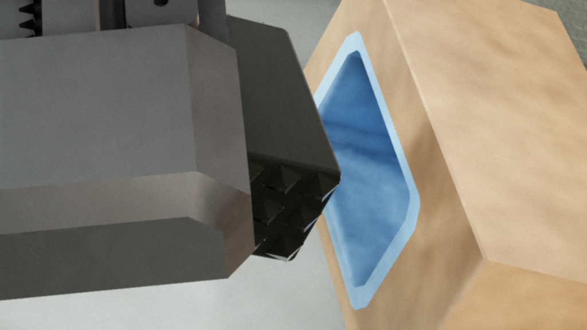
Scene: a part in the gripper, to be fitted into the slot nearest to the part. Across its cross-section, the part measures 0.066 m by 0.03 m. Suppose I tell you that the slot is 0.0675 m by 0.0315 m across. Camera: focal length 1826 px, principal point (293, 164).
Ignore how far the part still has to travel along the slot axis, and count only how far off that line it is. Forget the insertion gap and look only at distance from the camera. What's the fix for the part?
Move it toward the camera.
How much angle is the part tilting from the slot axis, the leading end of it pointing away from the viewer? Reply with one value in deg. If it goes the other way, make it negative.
2.5
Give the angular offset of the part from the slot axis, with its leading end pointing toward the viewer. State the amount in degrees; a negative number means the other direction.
-2.5
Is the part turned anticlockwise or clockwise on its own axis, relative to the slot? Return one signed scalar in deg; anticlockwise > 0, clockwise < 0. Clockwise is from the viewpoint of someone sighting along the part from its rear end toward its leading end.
-0.3
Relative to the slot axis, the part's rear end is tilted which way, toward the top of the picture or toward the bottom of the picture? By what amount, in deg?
down, 1.9 degrees
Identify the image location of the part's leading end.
(291, 142)
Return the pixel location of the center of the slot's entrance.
(355, 165)
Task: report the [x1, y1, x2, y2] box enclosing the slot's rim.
[305, 41, 414, 298]
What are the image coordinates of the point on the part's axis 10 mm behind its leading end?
(256, 135)
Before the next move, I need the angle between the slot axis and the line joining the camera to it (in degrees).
64.5 degrees
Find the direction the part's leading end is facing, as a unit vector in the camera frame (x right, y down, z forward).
[0.88, 0.19, 0.44]
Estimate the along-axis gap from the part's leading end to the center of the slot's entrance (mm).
18.5 mm
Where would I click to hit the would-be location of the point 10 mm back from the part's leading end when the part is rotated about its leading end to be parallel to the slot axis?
(256, 133)
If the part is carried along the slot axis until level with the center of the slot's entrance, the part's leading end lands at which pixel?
(355, 159)
